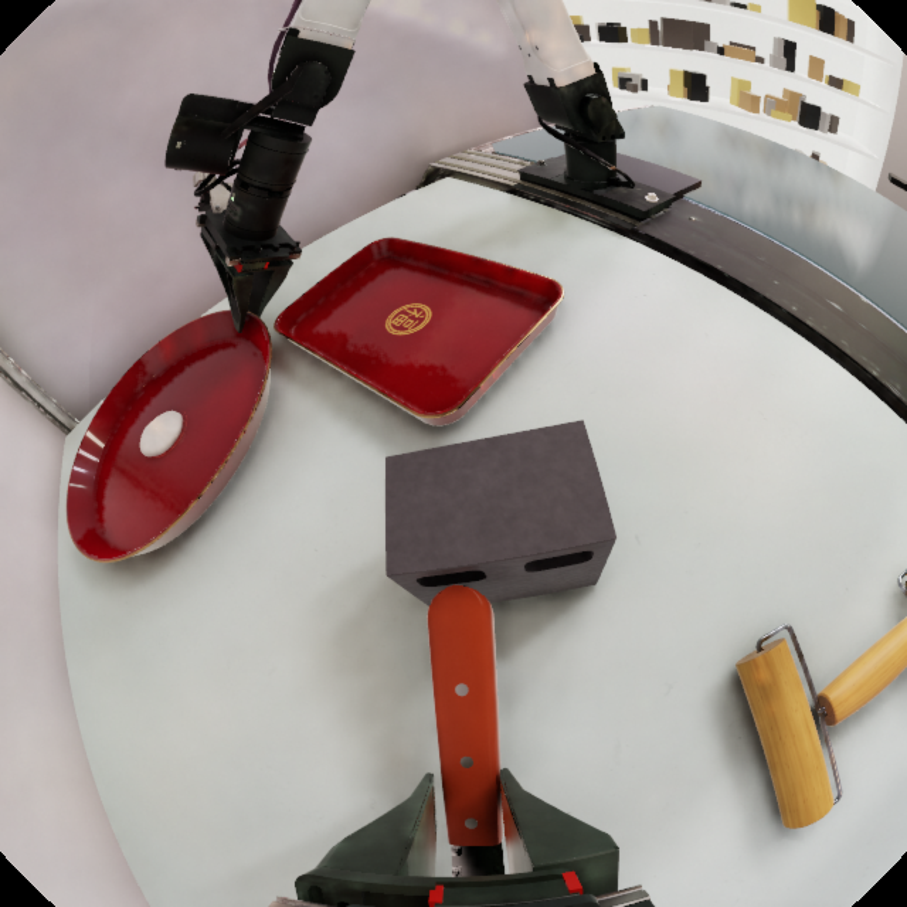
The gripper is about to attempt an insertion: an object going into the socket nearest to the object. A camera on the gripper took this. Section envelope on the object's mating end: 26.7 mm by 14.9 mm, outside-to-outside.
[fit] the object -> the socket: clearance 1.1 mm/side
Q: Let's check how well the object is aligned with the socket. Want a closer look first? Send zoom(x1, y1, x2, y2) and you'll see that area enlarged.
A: zoom(350, 540, 680, 870)
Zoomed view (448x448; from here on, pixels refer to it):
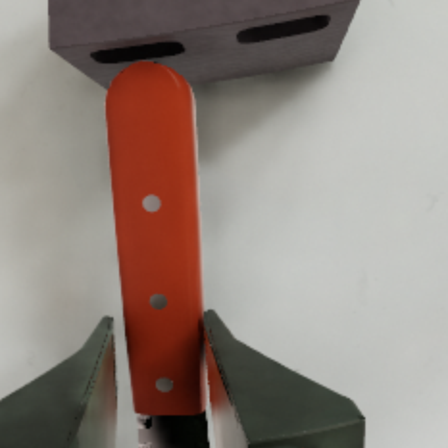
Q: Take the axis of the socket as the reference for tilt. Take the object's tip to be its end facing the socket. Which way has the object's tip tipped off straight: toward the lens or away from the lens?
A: Toward the lens, by 6°.
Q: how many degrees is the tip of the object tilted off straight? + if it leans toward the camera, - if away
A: +6°
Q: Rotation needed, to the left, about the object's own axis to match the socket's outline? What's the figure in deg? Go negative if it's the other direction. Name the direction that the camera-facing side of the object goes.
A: 0
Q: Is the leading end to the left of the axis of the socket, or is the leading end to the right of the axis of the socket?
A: right
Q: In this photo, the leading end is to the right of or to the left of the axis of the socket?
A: right
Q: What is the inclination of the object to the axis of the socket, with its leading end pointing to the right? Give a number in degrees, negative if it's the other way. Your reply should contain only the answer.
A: 1
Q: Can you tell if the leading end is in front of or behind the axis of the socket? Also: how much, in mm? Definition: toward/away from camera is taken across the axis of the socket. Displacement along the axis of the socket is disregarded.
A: Can't tell exactly from this view: probably between 2.0 mm in front and 8.0 mm behind. I'd look again from closer, or from another side.
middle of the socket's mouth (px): [137, 53]
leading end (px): [147, 63]
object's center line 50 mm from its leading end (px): [157, 223]
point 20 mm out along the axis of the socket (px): [143, 115]
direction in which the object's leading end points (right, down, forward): [-0.06, -0.89, 0.45]
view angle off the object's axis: 82°
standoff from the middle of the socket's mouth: 3.7 mm
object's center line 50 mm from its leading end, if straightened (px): [161, 224]
